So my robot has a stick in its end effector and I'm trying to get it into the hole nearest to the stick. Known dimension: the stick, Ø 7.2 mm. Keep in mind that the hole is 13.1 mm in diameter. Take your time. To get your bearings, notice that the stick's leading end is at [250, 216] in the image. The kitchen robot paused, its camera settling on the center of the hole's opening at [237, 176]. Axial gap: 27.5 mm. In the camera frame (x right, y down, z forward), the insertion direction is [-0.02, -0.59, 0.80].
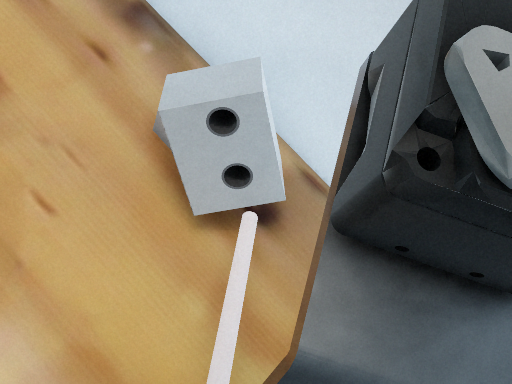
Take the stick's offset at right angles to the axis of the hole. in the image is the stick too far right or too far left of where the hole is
too far right
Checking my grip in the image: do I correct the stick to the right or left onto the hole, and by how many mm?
Left, 6.0 mm
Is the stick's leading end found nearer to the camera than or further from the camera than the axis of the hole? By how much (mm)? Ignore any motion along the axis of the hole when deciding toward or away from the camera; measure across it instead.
3.6 mm further
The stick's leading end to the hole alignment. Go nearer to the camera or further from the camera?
Nearer
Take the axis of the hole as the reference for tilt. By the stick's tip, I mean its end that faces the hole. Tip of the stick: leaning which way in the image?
Right
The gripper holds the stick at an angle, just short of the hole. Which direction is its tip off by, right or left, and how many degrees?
Right, 7.6 degrees
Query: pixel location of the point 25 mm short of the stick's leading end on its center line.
[243, 253]
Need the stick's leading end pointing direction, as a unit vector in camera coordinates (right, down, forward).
[0.11, -0.58, 0.81]
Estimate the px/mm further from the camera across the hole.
1.7
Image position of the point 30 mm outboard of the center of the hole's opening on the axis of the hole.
[236, 214]
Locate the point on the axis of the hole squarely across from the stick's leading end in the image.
[237, 210]
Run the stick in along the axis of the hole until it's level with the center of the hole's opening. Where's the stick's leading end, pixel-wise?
[249, 182]
